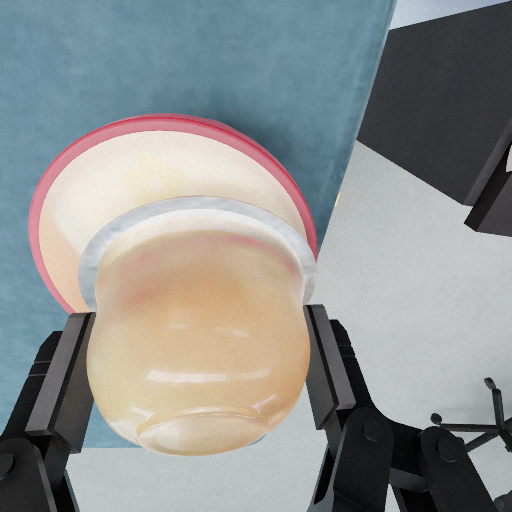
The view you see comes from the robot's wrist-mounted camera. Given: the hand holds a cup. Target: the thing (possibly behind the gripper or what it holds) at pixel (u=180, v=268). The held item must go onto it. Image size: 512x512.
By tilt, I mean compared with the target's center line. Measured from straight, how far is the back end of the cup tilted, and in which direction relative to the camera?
10°, away from the camera
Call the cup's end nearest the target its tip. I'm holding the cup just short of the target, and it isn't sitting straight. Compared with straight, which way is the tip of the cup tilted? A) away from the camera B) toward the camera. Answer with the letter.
B
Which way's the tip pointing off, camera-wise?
Toward the camera.
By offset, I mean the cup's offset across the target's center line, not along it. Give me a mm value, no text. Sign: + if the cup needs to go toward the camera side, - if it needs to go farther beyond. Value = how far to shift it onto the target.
4.0
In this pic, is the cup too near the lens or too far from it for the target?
Too far
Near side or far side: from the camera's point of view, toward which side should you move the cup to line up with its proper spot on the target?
Near side
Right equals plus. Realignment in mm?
-13.1 mm
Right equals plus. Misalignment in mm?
13.1 mm
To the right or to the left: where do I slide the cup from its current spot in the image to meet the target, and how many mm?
To the left, 13.1 mm
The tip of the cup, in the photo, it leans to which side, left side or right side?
left
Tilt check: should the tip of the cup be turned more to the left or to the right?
right
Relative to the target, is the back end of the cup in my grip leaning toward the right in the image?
Yes
